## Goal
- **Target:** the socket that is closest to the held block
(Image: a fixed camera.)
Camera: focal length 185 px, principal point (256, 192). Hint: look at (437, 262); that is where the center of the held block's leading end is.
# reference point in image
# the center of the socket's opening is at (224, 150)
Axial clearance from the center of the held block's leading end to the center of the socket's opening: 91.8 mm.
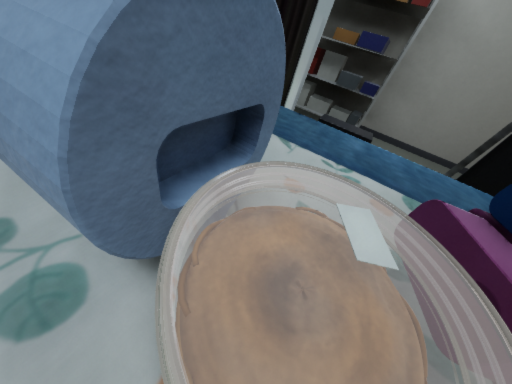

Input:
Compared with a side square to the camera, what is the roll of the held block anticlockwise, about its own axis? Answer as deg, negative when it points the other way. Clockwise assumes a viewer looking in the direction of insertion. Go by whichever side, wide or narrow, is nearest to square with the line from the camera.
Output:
35
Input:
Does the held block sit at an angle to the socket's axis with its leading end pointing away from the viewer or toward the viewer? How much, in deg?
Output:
11° toward
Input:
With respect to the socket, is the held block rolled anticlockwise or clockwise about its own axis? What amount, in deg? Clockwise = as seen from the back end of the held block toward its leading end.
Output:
3° clockwise
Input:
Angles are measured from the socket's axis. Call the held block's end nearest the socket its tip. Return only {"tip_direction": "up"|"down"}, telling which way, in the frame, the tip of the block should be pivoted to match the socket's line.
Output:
{"tip_direction": "up"}
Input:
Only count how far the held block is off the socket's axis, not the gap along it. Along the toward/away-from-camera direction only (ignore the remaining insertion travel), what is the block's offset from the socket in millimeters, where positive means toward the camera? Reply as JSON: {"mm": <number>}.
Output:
{"mm": -12.9}
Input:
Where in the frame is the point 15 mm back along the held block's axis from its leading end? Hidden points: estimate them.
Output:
(478, 279)
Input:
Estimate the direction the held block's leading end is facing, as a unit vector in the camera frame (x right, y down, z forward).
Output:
[-0.91, -0.40, 0.07]
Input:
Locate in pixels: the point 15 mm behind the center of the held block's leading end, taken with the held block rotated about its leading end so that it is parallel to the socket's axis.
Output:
(484, 287)
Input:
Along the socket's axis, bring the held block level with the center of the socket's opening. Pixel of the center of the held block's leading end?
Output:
(237, 153)
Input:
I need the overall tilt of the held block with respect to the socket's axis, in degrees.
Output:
12
